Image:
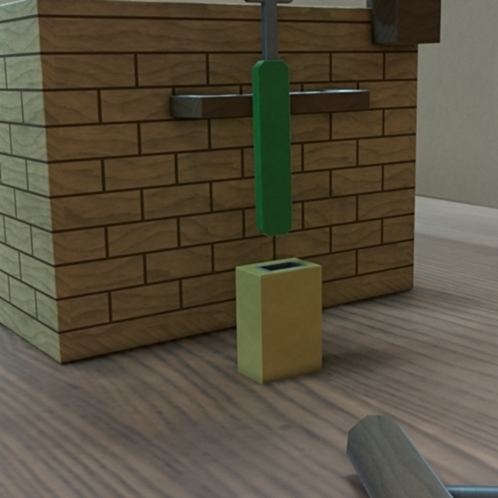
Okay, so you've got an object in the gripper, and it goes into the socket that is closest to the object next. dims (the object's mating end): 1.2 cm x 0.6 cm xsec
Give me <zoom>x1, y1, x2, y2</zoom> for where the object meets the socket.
<zoom>160, 110, 360, 310</zoom>
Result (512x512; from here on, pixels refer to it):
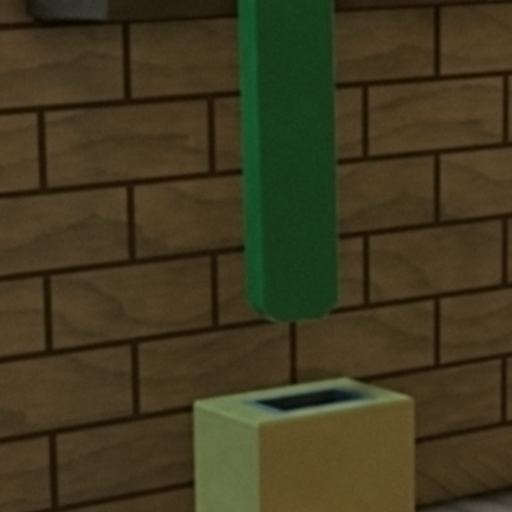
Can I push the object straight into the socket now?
No. Tilt the object's top 3° toward the camera, pivoting on its lower end. Turn it 10° counterclockwise, as seen from its top. Shift the object 2.2 mm right and 3.9 mm toward the camera. Then guide it straight in.
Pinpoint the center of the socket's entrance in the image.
(309, 399)
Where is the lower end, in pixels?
(293, 318)
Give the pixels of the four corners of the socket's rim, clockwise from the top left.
(252, 401), (334, 388), (366, 398), (283, 411)
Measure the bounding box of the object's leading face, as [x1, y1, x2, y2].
[252, 313, 334, 323]
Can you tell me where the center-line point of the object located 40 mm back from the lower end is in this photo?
(286, 34)
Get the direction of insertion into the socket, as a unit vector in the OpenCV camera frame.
[0.02, 0.98, 0.20]
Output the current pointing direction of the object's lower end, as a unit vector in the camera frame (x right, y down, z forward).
[0.03, 0.99, 0.15]
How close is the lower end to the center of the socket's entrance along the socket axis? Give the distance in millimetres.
11.0 mm
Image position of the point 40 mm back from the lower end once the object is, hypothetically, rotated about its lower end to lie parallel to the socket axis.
(289, 35)
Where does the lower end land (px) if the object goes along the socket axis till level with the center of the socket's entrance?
(294, 394)
